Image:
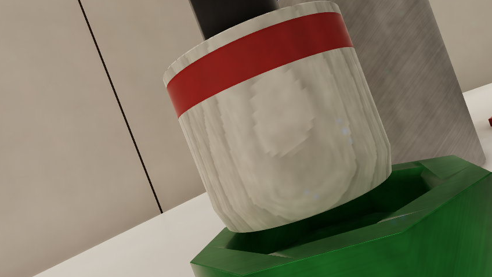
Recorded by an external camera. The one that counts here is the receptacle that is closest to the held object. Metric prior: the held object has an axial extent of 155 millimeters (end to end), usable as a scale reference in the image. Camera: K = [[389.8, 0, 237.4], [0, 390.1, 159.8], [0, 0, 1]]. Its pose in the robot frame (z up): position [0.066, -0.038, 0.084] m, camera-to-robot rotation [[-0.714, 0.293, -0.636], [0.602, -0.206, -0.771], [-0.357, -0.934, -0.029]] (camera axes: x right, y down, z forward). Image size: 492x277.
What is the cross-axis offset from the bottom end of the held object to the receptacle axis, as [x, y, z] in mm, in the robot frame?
[-1.4, 4.5, 0.0]
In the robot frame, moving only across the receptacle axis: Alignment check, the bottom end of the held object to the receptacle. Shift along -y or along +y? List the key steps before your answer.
Move right ≈ 4.3 mm, along [-0.67, 0.74, 0.00]
Move farther from the camera ≈ -2.0 mm, along [-0.74, -0.67, 0.00]
y: 4.3 × 0.74 + -2.0 × -0.67 = 4.5 mm
Answer: +y
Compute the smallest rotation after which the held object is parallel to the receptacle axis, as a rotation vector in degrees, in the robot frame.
[0, 0, 0]
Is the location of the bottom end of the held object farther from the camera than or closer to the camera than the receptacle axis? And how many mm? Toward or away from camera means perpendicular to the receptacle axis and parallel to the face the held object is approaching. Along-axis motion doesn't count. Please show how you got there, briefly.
Bottom at (306, 198), receptacle at (325, 206)
Gap along the axis ≈ 3.7 mm
Pushed straight in, it lands at (311, 209)
Its miss has a component of 1.5 px farther from the camera
Scale that way ≈ 0.75 px/mm
Offset = 1.5 / 0.75 = 2.0 mm
Answer: farther, 2.0 mm
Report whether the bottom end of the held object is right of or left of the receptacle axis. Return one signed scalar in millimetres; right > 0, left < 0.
-4.3
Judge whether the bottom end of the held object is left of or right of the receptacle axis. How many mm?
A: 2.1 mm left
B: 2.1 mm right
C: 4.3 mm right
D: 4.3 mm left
D
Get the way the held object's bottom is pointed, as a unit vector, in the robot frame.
[0.00, 0.00, -1.00]
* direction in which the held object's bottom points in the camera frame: [0.36, 0.93, 0.03]
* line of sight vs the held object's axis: 80°
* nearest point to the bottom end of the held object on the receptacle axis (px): (321, 194)
